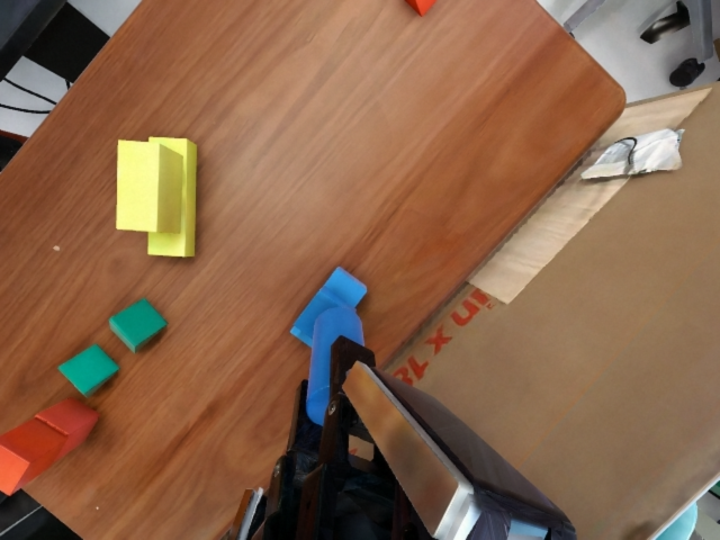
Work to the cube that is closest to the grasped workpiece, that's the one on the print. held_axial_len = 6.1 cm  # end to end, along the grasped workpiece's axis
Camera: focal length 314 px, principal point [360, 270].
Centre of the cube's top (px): [324, 321]
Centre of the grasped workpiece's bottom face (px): [338, 326]
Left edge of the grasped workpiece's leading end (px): [314, 327]
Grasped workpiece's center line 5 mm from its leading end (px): [338, 331]
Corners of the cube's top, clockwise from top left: [319, 289], [356, 317], [329, 352], [292, 325]
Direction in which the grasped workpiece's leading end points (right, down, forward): [-0.06, -0.45, 0.89]

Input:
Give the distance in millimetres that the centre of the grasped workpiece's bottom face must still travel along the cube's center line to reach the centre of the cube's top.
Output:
Unclear from nearly end-on: roughly 1 to 23 mm. A side view would help.
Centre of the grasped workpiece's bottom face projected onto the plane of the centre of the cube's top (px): [339, 323]
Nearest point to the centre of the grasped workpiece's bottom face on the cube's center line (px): [322, 324]

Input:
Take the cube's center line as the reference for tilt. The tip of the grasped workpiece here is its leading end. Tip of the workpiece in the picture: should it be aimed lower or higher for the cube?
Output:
lower

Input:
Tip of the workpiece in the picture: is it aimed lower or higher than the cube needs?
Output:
higher

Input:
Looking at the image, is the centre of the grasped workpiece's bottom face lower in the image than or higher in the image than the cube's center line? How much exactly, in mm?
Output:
Lower, 1 mm

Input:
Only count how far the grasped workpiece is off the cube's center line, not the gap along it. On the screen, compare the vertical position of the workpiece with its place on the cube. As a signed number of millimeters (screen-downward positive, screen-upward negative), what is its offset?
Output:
+1 mm
